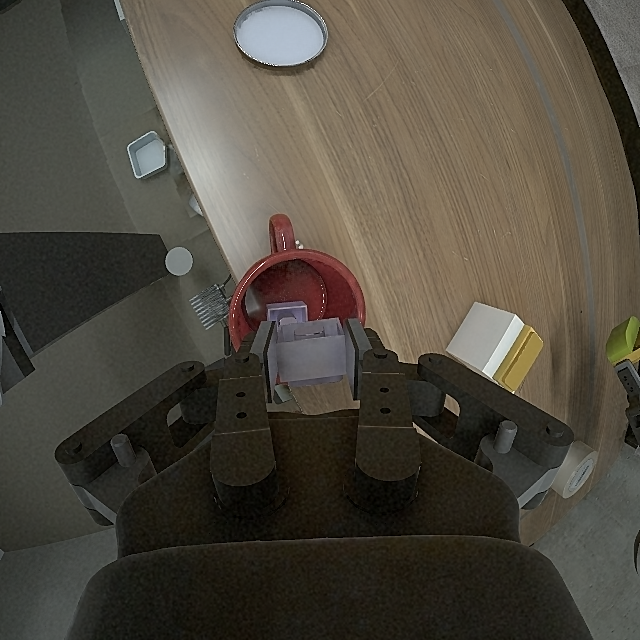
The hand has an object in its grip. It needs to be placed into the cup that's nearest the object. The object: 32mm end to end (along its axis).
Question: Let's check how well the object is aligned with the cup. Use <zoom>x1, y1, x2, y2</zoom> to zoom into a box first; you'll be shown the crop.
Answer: <zoom>180, 210, 410, 440</zoom>
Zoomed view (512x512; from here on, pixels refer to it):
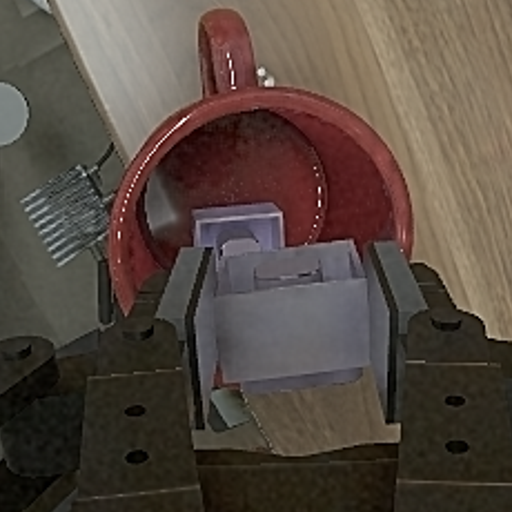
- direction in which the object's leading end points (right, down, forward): [-0.04, -0.25, 0.97]
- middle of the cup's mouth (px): (267, 246)
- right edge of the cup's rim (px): (400, 238)
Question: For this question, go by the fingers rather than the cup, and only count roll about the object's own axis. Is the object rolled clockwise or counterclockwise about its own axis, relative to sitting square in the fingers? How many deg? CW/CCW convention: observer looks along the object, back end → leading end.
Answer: counterclockwise, 5.8°
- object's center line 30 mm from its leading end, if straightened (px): (323, 327)
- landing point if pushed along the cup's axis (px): (264, 247)
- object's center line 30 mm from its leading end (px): (293, 329)
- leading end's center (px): (291, 285)
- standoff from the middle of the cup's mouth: 37.6 mm
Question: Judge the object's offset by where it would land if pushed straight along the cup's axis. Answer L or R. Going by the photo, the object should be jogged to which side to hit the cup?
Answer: R
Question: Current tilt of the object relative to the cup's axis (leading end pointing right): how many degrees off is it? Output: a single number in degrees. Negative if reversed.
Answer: 11.9
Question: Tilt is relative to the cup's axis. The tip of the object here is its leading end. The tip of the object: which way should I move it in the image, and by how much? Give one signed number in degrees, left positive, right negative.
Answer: 11.9°
